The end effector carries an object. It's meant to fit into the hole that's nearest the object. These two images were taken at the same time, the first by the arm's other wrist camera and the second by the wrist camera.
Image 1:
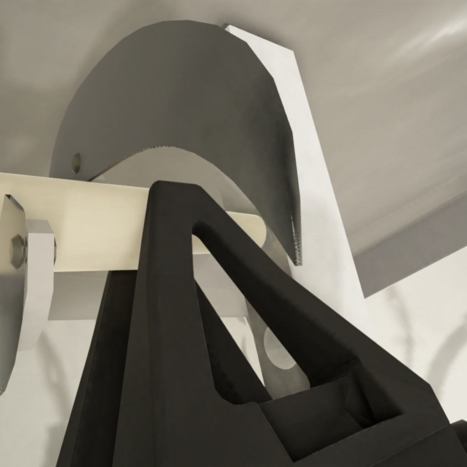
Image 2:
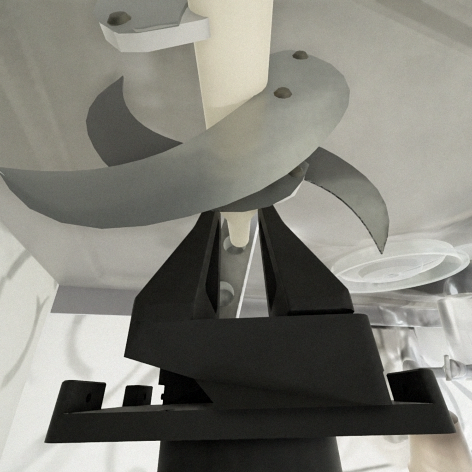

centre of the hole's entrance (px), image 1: (256, 243)
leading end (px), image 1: (253, 233)
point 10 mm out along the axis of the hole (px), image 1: (234, 244)
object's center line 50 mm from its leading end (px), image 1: (107, 227)
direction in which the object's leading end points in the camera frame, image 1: [0.77, 0.03, 0.63]
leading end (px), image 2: (239, 239)
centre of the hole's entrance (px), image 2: (234, 244)
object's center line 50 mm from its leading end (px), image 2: (237, 186)
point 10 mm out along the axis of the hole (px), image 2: (234, 237)
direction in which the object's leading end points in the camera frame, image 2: [0.03, 0.53, 0.85]
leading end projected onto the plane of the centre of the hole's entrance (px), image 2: (239, 241)
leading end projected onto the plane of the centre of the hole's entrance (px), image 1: (260, 232)

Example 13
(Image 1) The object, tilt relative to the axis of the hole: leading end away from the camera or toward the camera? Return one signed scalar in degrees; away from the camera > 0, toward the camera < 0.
-3

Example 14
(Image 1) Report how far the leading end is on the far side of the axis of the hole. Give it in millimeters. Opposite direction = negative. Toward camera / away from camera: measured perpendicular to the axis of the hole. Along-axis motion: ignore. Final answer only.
-1.8

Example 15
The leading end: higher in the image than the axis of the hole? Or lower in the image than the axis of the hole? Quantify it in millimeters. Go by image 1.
higher, 3.5 mm

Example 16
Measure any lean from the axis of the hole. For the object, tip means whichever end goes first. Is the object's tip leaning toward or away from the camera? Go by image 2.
It's leaning toward the camera.

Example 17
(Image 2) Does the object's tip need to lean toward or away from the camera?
It needs to lean away from the camera.
